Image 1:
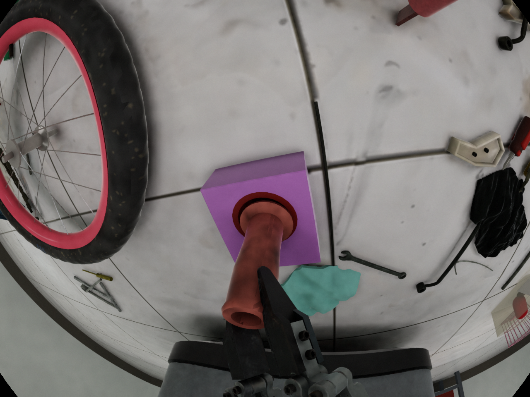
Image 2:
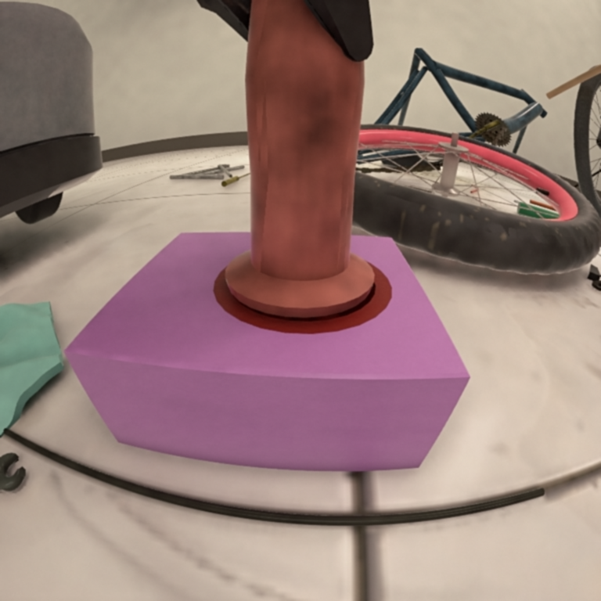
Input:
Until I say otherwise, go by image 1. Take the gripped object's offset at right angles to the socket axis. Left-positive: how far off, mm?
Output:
-2.2 mm

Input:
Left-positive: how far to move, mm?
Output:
2.2 mm
